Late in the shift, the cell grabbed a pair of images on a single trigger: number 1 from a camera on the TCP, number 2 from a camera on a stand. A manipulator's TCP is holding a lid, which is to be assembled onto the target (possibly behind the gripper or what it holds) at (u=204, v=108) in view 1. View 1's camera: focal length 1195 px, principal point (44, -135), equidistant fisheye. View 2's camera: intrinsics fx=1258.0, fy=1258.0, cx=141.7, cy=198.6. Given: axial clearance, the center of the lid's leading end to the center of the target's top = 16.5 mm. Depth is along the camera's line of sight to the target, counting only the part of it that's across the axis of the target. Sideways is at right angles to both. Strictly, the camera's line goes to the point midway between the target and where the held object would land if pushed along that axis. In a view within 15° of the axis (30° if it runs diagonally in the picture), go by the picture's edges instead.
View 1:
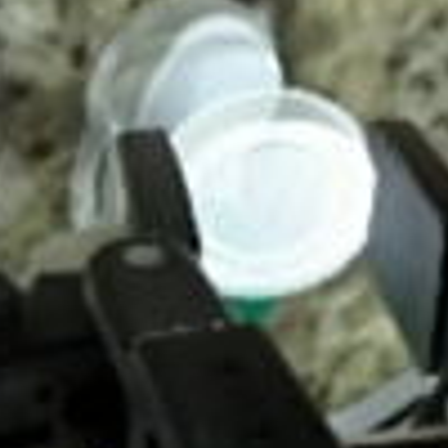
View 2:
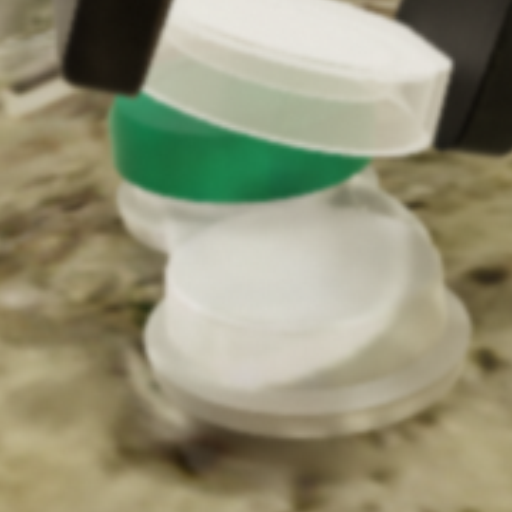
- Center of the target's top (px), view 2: (301, 259)
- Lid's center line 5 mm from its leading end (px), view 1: (267, 203)
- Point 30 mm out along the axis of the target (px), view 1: (301, 213)
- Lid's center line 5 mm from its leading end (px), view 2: (283, 41)
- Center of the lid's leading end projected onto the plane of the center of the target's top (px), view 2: (277, 244)
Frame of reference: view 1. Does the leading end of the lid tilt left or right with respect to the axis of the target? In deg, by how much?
16° right
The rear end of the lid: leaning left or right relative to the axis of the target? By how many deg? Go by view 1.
16° left
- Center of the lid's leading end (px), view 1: (261, 182)
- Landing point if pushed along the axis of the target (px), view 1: (212, 127)
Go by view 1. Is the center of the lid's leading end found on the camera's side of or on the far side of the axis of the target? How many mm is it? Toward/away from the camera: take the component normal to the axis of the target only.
3.9 mm to the far side
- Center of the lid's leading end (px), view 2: (269, 91)
